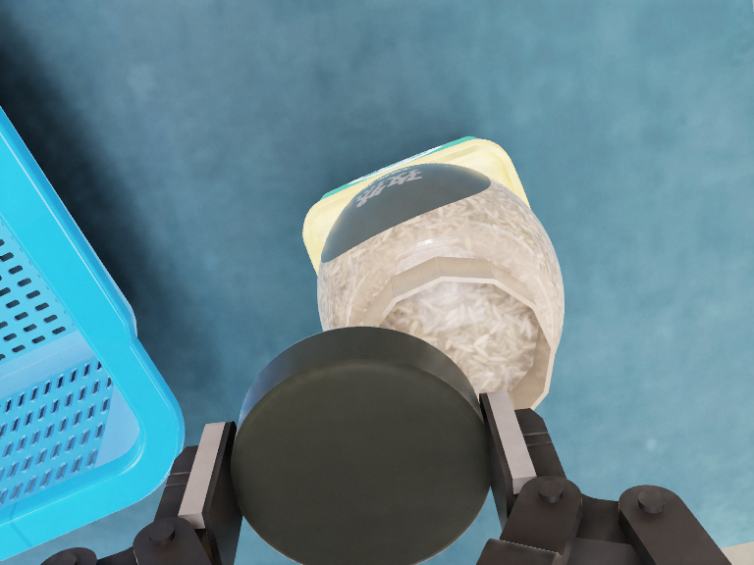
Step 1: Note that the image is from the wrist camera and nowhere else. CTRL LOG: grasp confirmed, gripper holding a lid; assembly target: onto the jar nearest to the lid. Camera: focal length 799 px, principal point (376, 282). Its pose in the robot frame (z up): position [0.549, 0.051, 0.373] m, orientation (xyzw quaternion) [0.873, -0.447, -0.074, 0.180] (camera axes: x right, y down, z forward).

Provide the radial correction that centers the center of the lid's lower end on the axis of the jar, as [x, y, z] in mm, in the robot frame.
[21.5, -19.2, 0.0]
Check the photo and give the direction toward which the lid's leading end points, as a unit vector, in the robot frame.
[0.02, 0.02, -1.00]
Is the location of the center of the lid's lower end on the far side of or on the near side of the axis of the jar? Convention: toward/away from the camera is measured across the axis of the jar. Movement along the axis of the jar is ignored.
Far side
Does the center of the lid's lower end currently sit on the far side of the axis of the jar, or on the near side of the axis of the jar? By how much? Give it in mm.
Far side, 2.1 mm
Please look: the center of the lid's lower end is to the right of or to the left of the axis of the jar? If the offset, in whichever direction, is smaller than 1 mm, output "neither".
Left
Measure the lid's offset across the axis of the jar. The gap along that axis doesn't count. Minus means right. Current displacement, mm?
28.8 mm
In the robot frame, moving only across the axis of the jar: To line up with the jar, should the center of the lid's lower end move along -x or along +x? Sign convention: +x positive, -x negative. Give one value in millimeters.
+21.5
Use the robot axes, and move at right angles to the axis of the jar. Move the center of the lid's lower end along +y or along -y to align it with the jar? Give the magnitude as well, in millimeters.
-y, 19.2 mm
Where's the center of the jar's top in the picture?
(458, 365)
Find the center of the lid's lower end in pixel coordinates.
(361, 430)
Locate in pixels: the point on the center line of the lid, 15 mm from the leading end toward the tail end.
(362, 466)
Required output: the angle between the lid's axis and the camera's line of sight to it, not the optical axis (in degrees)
34°
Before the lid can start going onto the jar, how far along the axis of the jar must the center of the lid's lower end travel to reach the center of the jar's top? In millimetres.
23.6 mm
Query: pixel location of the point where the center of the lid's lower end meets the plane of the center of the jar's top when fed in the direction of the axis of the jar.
(360, 385)
